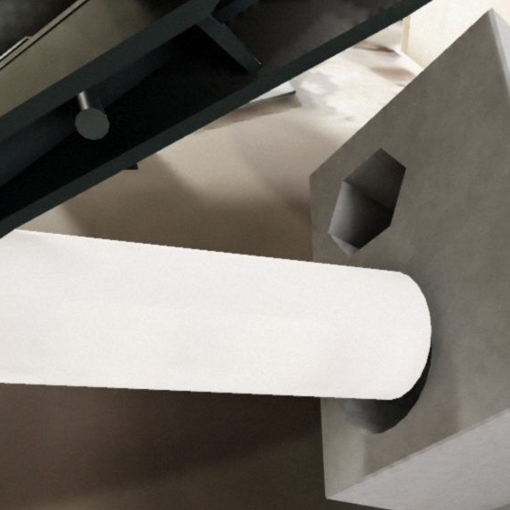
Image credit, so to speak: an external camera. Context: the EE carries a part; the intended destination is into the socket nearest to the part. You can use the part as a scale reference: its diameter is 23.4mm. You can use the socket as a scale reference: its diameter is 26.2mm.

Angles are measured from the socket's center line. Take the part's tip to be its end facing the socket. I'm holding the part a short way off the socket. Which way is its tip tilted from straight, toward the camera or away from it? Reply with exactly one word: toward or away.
toward

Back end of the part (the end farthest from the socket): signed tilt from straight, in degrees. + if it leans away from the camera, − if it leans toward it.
2°

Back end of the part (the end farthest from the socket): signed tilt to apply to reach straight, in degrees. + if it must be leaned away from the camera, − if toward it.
-2°

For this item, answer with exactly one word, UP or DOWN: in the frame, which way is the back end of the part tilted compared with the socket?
DOWN

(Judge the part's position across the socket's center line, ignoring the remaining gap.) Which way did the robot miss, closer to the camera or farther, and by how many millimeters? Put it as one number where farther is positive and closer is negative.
-3.6 mm

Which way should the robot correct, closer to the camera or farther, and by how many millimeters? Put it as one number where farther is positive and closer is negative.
+3.6 mm

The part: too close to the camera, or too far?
Too close

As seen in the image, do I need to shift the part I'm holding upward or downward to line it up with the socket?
downward

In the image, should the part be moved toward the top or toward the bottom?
Bottom
